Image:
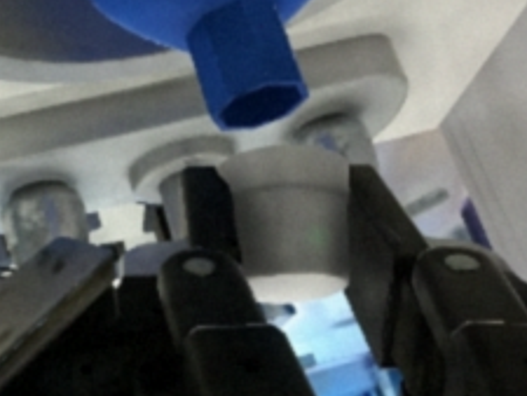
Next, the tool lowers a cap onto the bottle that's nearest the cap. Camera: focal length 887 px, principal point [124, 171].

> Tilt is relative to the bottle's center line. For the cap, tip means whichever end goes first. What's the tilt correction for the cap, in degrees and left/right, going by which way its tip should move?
14° left
